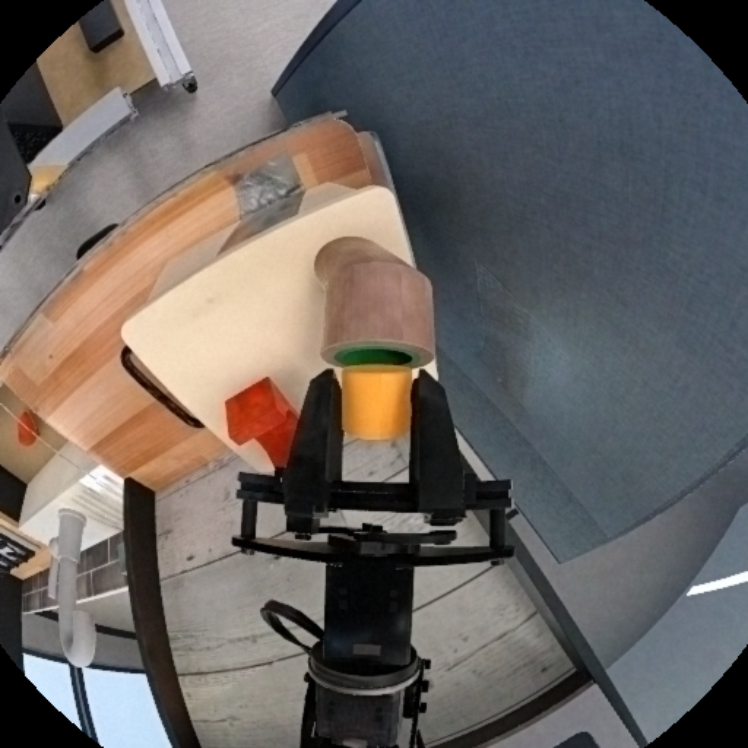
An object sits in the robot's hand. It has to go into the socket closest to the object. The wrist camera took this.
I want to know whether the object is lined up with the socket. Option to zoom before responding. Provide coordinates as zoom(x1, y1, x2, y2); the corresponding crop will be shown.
zoom(290, 320, 440, 470)
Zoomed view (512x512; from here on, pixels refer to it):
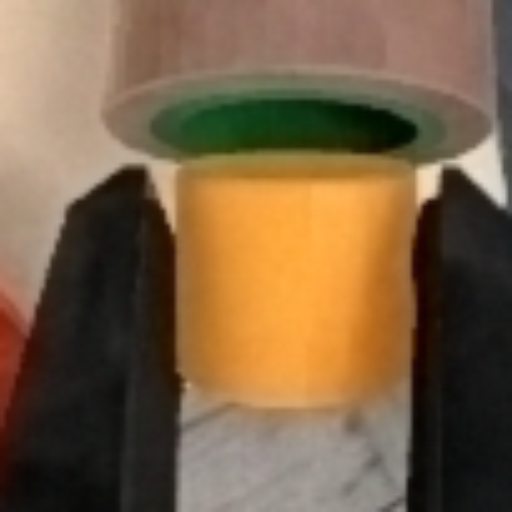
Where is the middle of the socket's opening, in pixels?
(298, 133)
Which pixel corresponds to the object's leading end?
(295, 162)
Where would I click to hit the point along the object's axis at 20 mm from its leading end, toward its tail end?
(295, 332)
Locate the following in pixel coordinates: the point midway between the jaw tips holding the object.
(295, 217)
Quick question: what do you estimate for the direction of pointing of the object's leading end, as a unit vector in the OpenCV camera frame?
[0.00, -0.99, -0.14]
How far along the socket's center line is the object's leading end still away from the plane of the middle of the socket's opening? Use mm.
4.8 mm
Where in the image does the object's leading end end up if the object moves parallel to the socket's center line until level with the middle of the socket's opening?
(296, 122)
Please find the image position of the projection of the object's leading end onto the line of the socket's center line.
(297, 172)
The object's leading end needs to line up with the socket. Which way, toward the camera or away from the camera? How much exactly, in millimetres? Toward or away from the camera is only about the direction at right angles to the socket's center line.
Unclear from this view: probably between 3.0 mm away and 13.0 mm away. I'd look again from closer, or from another side.
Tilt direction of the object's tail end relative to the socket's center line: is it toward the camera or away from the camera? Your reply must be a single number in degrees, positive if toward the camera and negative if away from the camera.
-21
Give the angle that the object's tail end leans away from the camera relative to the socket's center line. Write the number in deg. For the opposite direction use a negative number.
21
